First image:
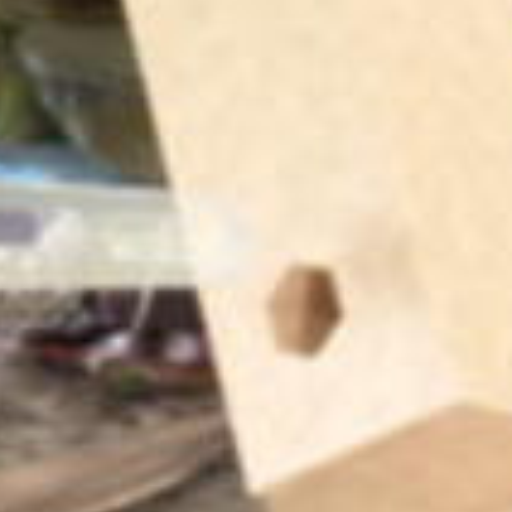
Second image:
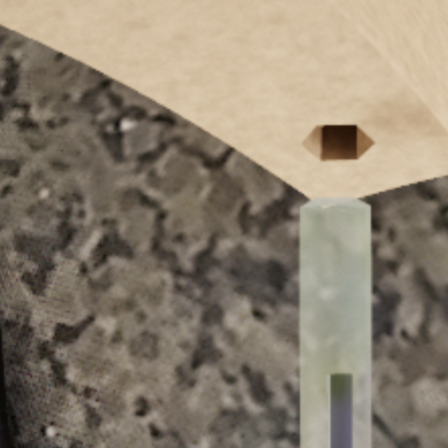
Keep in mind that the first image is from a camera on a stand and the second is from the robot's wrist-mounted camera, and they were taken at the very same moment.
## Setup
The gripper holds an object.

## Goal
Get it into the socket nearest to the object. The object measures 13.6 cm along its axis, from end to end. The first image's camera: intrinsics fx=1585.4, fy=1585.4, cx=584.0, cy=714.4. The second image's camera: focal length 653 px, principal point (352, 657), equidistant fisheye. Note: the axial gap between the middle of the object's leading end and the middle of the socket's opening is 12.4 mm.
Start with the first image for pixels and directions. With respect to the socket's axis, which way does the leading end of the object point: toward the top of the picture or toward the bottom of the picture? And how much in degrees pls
11° up
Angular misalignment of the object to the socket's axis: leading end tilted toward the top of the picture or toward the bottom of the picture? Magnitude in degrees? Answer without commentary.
11° up
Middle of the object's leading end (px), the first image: (217, 239)
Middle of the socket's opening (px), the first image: (303, 310)
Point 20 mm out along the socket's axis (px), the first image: (146, 267)
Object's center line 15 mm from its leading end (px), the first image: (81, 236)
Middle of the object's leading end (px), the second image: (335, 205)
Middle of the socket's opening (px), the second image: (337, 143)
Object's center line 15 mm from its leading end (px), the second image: (335, 326)
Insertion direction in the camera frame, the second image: [0.00, -0.99, -0.15]
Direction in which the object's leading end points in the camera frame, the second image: [0.00, -0.94, -0.34]
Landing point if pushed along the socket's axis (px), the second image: (335, 126)
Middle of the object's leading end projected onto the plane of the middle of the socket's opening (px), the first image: (309, 268)
